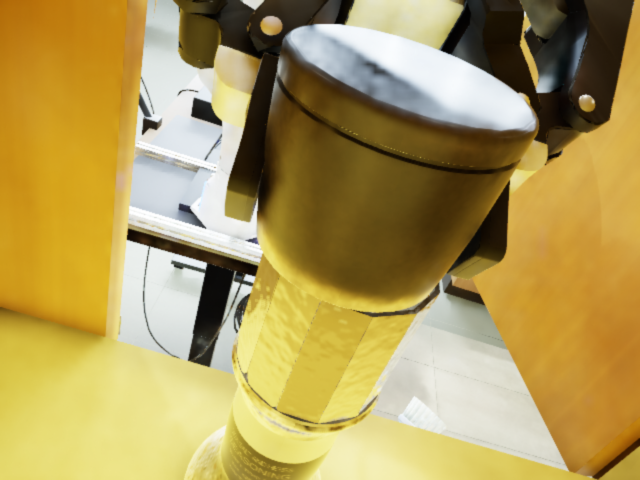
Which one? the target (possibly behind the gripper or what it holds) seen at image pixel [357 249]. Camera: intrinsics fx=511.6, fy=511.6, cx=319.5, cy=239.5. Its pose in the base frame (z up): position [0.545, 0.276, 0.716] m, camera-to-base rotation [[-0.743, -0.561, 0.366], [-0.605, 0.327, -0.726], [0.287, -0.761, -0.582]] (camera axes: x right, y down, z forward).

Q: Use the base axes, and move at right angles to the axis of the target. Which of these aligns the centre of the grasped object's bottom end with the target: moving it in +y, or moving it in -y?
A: -y
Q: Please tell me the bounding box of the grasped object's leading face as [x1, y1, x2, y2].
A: [255, 193, 434, 315]
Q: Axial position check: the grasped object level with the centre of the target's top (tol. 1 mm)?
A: Yes
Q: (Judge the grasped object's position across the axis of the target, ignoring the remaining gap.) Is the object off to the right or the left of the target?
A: It's off to the left.
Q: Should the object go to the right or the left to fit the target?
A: It should go to the right.
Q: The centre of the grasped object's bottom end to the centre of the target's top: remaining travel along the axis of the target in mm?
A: 1 mm
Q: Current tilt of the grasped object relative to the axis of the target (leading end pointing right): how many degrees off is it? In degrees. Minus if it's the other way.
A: 1
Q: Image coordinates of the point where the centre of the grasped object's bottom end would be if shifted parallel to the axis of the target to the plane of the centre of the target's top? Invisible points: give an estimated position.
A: (346, 248)
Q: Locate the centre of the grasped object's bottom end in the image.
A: (347, 246)
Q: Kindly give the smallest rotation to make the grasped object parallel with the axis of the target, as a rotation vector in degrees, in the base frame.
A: [0, -1, 0]
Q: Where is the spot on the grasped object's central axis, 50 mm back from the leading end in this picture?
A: (415, 71)
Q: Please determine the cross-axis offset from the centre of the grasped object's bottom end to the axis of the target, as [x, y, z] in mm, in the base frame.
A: [-2.1, -2.4, 0.0]
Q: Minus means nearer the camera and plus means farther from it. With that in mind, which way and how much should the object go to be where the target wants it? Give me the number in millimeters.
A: +1 mm
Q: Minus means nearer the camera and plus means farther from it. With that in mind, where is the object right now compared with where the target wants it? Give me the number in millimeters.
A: -1 mm
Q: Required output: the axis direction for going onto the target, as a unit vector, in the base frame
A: [0.00, 0.00, -1.00]
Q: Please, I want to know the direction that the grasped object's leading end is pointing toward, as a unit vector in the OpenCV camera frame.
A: [-0.27, 0.77, 0.58]
